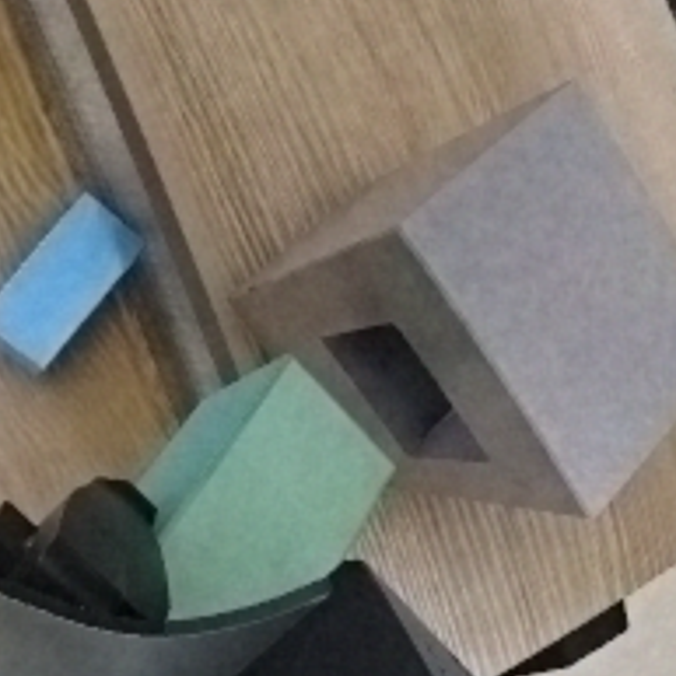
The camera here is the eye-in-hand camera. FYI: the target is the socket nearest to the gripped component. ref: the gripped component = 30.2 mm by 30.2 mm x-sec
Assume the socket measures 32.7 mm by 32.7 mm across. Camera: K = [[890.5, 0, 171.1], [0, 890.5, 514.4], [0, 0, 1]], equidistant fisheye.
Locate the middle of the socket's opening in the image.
x=401, y=396

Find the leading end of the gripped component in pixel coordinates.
x=297, y=430

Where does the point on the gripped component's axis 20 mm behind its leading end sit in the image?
x=248, y=505

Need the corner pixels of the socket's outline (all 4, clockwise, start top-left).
x=319, y=337, x=393, y=321, x=492, y=463, x=407, y=456

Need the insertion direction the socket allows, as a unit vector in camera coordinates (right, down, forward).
[0.74, -0.67, 0.12]

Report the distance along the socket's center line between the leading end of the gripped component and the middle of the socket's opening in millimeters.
20.3 mm

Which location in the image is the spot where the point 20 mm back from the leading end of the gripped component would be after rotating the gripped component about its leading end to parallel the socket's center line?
x=221, y=499

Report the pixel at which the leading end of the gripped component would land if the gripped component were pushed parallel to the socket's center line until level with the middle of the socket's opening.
x=369, y=364

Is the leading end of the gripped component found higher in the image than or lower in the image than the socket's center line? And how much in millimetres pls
8.9 mm higher

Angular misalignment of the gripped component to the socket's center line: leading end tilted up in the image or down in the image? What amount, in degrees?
12° up

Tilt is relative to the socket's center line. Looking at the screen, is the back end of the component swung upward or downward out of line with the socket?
downward

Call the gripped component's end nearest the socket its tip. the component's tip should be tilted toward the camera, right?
yes

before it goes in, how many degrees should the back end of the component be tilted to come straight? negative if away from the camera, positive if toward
-20°

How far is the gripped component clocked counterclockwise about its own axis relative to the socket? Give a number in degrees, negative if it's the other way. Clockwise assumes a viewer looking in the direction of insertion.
0

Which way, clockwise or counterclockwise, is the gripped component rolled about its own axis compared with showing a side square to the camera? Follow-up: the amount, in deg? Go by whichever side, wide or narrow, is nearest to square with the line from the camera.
21° clockwise

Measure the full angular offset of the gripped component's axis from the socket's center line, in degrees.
23
